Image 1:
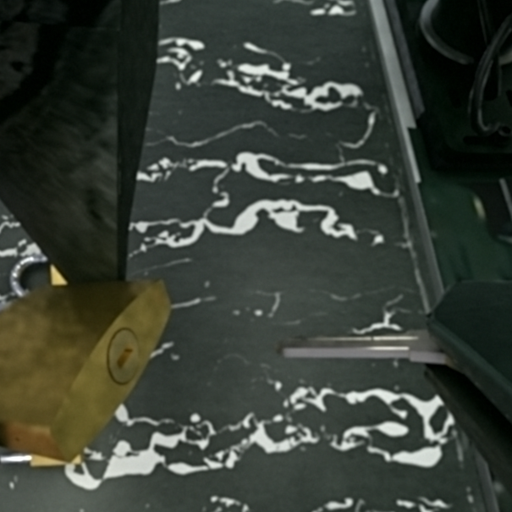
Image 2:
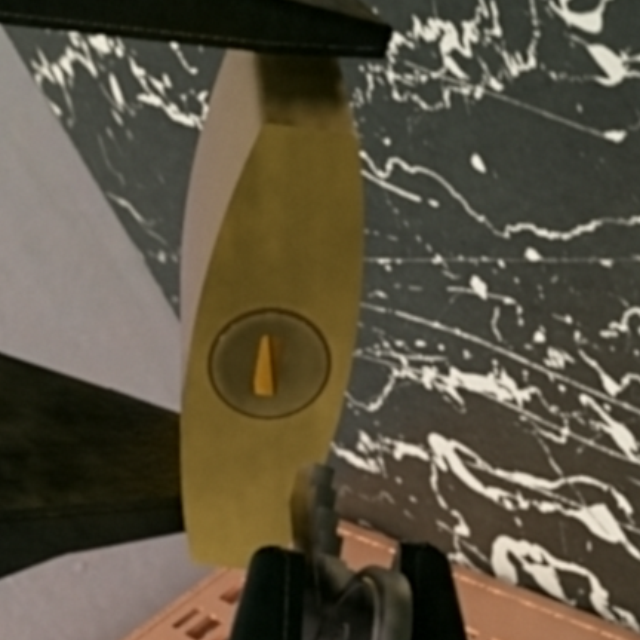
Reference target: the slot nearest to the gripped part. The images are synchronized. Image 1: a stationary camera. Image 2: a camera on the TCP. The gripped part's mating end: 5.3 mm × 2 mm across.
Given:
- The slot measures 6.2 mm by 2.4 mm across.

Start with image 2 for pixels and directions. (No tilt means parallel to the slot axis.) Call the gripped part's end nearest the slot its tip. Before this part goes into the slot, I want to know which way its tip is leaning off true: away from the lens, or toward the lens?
Away from the lens
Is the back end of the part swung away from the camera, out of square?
No
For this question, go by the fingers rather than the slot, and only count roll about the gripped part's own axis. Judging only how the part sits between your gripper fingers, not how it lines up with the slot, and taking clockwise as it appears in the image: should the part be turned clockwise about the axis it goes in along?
No
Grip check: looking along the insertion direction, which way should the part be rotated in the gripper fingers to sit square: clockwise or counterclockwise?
Counterclockwise
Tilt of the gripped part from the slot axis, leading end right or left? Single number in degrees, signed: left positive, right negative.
0
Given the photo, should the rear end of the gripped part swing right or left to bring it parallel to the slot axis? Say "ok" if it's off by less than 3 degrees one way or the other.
ok
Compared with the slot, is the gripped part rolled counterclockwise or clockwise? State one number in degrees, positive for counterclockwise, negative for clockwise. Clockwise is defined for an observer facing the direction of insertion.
-11
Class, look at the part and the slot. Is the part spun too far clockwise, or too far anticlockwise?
clockwise
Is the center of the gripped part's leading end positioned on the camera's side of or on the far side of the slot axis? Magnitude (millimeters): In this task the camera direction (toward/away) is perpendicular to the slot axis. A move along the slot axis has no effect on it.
Camera's side, 4.9 mm
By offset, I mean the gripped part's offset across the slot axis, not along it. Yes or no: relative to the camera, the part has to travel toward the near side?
No
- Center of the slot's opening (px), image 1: (124, 356)
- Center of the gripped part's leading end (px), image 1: (276, 347)
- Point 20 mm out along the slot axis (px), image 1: (214, 361)
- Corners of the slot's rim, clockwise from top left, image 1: (129, 342), (133, 350), (120, 370), (116, 362)
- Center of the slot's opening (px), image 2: (269, 365)
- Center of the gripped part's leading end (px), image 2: (306, 476)
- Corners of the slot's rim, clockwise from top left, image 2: (261, 334), (286, 337), (276, 396), (252, 393)
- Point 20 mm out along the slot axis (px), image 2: (280, 469)
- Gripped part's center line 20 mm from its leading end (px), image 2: (321, 608)
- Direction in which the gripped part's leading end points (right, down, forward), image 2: [0.00, -0.46, 0.89]
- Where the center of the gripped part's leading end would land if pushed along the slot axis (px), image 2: (286, 316)
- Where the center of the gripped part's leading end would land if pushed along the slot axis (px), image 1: (137, 342)
